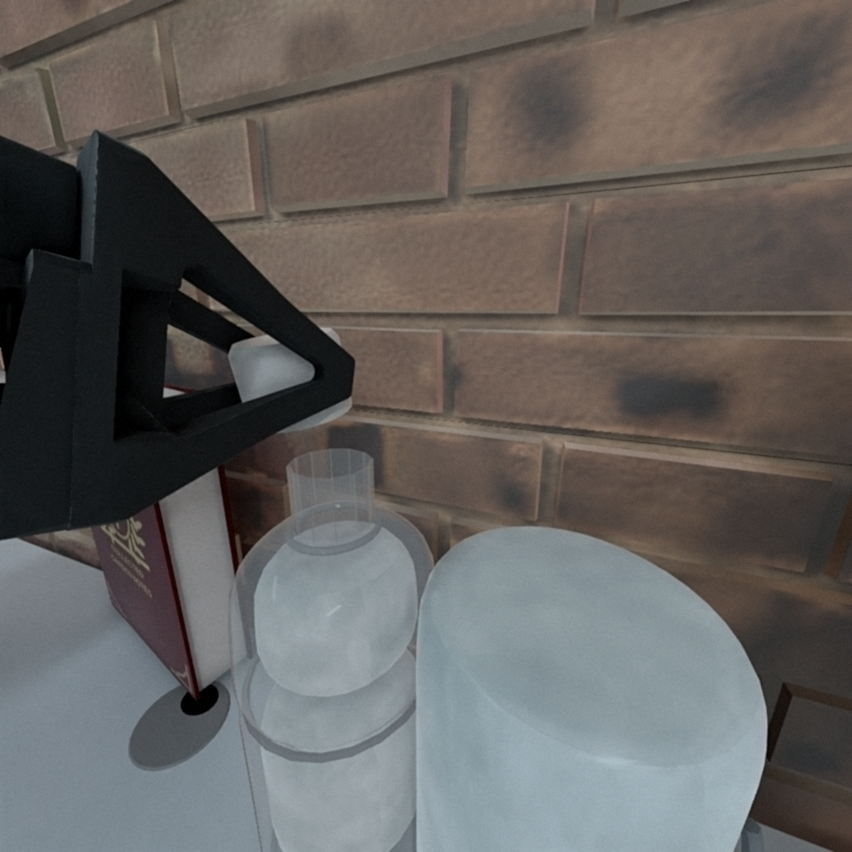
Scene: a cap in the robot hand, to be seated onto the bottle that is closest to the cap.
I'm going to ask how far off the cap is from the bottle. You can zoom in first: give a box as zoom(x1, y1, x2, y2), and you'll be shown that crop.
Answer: zoom(170, 300, 420, 550)
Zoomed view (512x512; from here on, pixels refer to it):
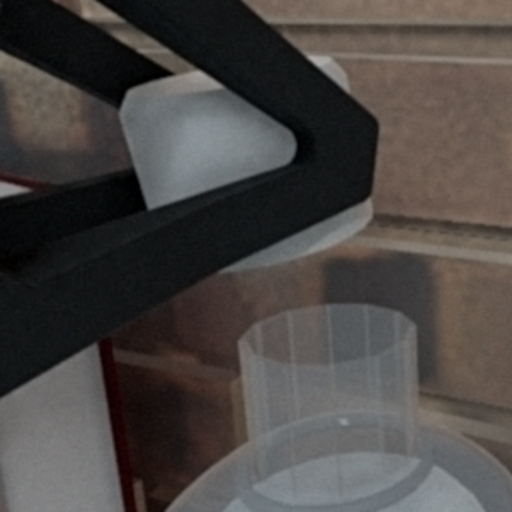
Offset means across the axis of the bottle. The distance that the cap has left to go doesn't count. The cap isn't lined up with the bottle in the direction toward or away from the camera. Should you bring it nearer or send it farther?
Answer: Nearer
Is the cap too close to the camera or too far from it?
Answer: Too far
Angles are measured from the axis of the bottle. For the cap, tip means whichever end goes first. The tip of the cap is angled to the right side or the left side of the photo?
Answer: It is angled to the right side.
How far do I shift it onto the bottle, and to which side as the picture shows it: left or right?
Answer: 9 mm to the right
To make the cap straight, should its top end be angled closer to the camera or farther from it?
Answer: It should be angled farther from the camera.
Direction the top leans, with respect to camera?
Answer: Toward the camera.
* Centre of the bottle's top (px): (329, 332)
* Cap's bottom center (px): (272, 231)
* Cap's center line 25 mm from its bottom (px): (236, 98)
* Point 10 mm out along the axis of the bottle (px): (325, 282)
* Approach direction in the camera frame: [-0.01, 0.96, 0.28]
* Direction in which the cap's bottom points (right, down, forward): [0.12, 0.91, 0.39]
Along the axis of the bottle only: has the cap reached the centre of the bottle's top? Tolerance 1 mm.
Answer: No
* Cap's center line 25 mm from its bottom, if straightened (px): (260, 95)
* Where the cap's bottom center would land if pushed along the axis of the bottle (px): (280, 323)
